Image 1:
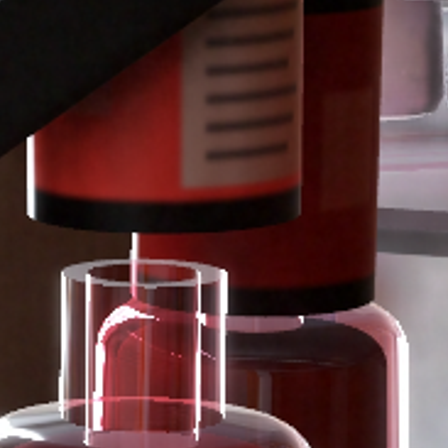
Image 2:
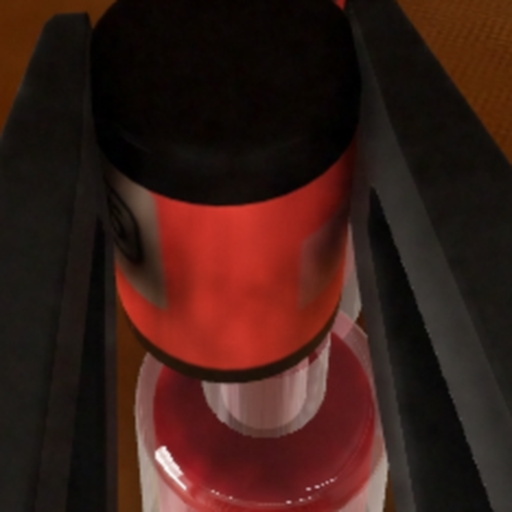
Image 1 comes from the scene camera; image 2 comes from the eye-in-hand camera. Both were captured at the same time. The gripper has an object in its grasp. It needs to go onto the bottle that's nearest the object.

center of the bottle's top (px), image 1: (144, 273)
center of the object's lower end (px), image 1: (164, 212)
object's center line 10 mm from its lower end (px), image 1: (164, 87)
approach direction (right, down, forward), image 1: [-0.01, 0.98, 0.20]
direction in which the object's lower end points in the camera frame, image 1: [0.01, 0.98, 0.19]
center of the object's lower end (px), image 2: (229, 279)
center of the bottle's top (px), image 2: (264, 317)
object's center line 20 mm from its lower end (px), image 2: (225, 146)
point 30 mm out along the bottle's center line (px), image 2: (268, 110)
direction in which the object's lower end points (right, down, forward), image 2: [0.05, 0.74, 0.67]
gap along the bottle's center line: 0.4 cm
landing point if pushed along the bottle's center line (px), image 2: (230, 304)
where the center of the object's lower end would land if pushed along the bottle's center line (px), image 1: (164, 266)
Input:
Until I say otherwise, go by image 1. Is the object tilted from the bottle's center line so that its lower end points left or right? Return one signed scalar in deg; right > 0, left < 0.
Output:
1
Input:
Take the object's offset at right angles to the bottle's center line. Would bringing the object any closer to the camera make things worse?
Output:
No
